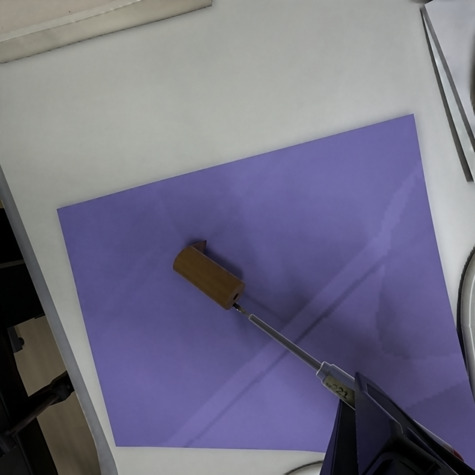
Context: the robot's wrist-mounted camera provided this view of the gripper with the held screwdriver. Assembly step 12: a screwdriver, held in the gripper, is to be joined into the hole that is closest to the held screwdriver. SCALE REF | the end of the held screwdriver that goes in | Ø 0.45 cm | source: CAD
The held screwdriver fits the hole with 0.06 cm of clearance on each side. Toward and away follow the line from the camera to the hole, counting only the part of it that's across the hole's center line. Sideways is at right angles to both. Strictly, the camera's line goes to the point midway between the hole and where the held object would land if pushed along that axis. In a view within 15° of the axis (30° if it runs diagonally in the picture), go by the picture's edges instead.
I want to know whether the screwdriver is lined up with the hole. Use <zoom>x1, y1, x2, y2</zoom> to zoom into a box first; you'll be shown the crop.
<zoom>200, 250, 300, 350</zoom>
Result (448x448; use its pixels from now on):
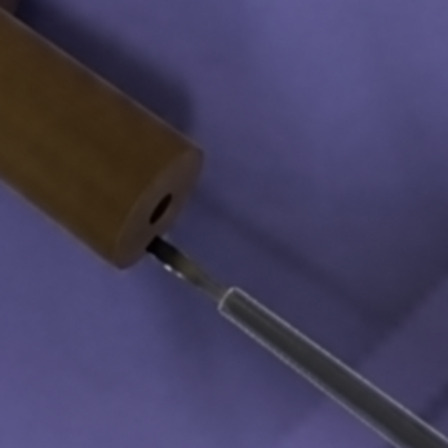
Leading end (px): (150, 242)
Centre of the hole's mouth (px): (160, 208)
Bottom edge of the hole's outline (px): (149, 224)
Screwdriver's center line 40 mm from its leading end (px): (372, 406)
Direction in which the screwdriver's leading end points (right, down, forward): [-0.79, -0.49, 0.37]
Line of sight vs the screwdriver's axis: 75°
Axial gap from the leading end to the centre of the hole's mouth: 1.8 mm
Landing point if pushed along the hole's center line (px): (141, 235)
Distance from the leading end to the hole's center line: 5.0 mm
